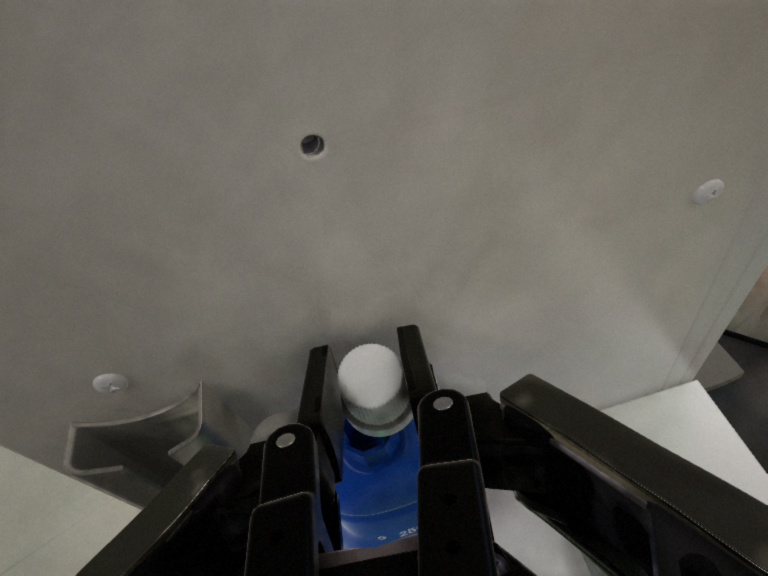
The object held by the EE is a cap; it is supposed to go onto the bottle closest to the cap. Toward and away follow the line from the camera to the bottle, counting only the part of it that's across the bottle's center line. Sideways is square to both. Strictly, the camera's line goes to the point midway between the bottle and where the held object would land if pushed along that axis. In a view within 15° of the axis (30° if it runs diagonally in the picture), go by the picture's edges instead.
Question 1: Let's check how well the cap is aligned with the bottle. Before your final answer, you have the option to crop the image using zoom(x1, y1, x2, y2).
zoom(280, 320, 470, 510)
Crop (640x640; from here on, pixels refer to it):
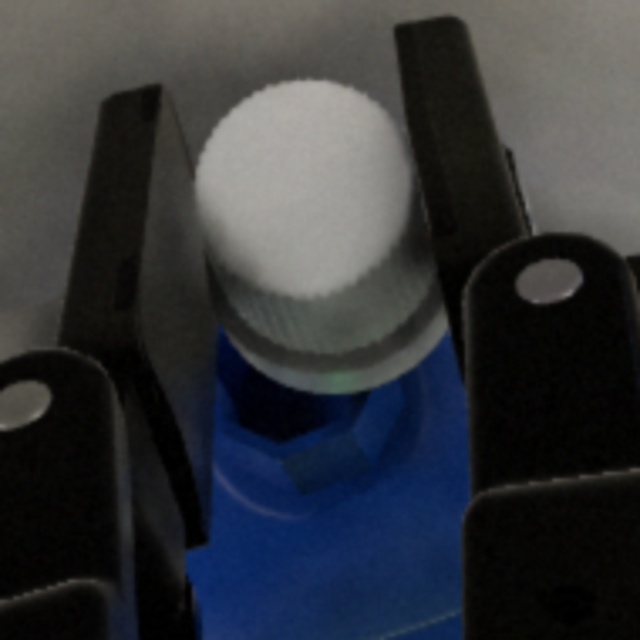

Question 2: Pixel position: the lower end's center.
x=336, y=262

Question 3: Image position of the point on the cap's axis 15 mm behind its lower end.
x=312, y=213

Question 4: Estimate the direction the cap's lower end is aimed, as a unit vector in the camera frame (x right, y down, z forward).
[0.13, 0.48, 0.87]

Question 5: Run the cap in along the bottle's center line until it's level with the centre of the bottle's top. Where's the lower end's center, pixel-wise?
x=357, y=310

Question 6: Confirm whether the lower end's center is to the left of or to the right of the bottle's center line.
right

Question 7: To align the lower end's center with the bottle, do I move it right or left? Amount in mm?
left, 8.5 mm

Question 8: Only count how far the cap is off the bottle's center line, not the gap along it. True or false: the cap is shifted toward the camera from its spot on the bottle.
False

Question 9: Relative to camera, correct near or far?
Near

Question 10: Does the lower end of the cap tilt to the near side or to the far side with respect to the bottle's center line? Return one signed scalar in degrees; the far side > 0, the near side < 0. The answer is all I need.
9
